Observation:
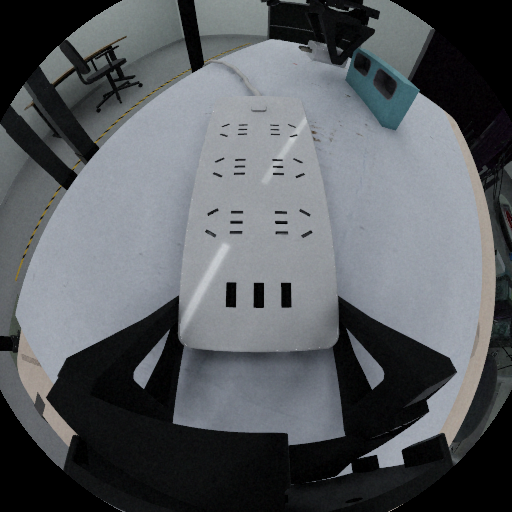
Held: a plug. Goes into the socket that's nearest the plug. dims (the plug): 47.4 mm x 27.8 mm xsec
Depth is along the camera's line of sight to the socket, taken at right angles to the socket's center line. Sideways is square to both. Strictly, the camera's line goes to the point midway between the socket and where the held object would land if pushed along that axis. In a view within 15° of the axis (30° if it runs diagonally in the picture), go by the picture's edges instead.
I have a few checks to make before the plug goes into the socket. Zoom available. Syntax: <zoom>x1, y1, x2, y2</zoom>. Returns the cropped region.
<zoom>280, 10, 390, 120</zoom>
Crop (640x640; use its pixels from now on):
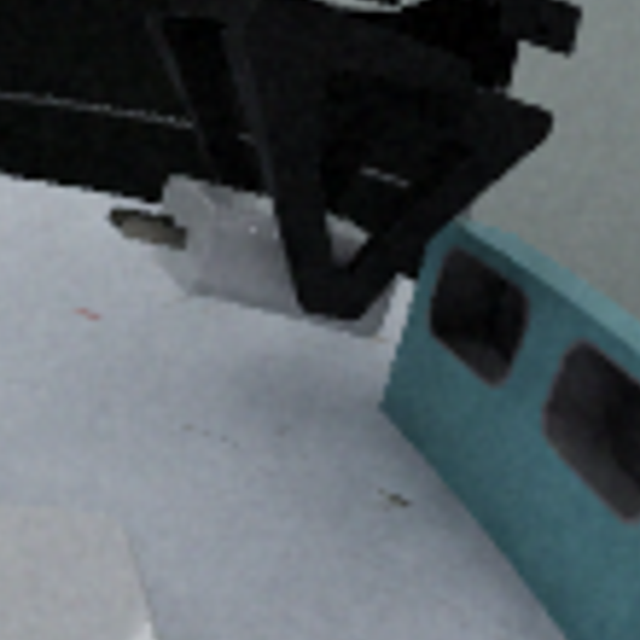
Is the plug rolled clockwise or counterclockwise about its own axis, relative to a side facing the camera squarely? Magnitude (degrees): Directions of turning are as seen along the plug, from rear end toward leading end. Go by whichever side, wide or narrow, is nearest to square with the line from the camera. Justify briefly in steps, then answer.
Across its leading end, its midline runs from (346, 320) to (375, 237)
Square to the camera, that would run from (349, 322) to (371, 235)
So it's rolled about 11° clockwise
=> 11 degrees clockwise
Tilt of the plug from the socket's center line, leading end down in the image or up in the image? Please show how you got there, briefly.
Leading end at (360, 279)
50 mm back along its center line: (172, 230)
If it were straight, that would be at (171, 243)
The difference has a component of 12.9 px up in the image
At about 3.47 px/mm, that's 12.9 / 3.47 = 3.7 mm
Its rear end leans asin(3.7 / 50) = 4° that way, so its leading end points down in the image
=> Down
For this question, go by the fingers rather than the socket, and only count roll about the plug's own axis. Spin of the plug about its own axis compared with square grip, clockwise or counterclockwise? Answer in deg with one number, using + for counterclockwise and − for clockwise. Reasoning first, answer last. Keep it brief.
Across its leading end, its midline runs from (346, 320) to (375, 237)
Square in the fingers, that would run from (346, 320) to (375, 237)
So it's rolled about 0°
=> 0
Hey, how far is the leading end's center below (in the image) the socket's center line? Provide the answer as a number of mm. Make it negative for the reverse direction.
-1.2
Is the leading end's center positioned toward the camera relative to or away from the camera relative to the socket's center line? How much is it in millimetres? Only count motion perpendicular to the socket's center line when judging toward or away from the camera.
Can't tell exactly from this view: probably between 2.0 mm away and 15.0 mm away. I'd look again from closer, or from another side.
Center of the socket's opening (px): (474, 314)
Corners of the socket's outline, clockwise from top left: (450, 242), (533, 300), (499, 393), (424, 327)
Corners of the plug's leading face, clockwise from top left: (344, 216), (410, 261), (377, 349), (318, 295)
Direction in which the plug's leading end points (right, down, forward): [1.00, -0.01, 0.08]
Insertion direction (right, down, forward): [1.00, -0.05, 0.01]
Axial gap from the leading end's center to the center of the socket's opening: 30.8 mm
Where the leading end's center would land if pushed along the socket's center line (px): (466, 307)
